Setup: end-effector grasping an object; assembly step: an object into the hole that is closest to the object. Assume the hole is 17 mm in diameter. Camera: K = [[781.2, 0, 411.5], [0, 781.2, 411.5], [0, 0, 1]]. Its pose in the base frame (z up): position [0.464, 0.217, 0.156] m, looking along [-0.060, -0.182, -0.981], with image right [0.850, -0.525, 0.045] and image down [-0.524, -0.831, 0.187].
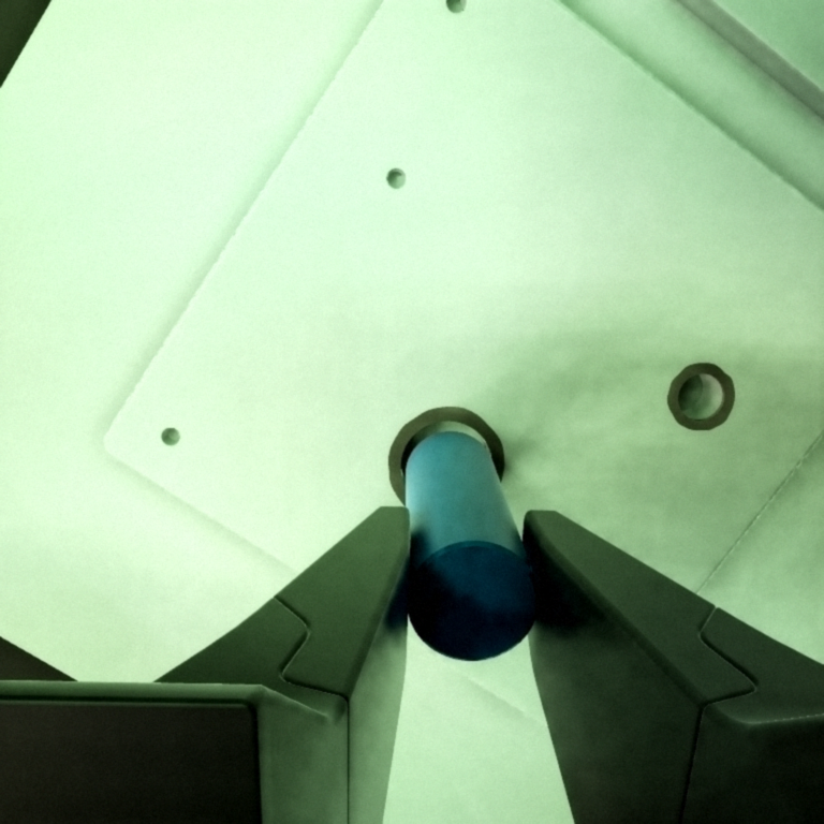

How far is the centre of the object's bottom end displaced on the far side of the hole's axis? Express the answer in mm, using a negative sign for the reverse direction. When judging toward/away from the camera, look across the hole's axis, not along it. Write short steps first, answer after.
Leading end at [449, 472], hole at [446, 466]
Gap along the axis ≈ 4.2 mm
Pushed straight in, it lands at [447, 467]
Its miss has a component of 1.3 px farther from the camera
Scale that way ≈ 5.18 px/mm
Offset = 1.3 / 5.18 = 0.3 mm
Answer: 0.3

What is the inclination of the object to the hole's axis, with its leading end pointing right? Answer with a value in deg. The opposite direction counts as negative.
3

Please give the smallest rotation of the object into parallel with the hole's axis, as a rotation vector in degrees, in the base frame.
[-2, 3, 0]

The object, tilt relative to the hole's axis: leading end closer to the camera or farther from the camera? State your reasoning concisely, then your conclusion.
If it were straight, the object would be seen about 16° from end-on
It's seen about 19° from end-on
Its rear end leans 19 - 16 = 3° farther from the camera, so its leading end points closer to the camera
Answer: Closer

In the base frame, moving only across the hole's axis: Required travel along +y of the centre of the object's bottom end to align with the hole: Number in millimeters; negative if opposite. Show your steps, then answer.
Move right ≈ -0.2 mm, along [0.98, -0.22, 0.00]
Move farther from the camera ≈ -0.2 mm, along [-0.22, -0.98, 0.00]
y: -0.2 × -0.22 + -0.2 × -0.98 = 0.2 mm
Answer: 0.2

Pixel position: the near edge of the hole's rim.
[431, 423]
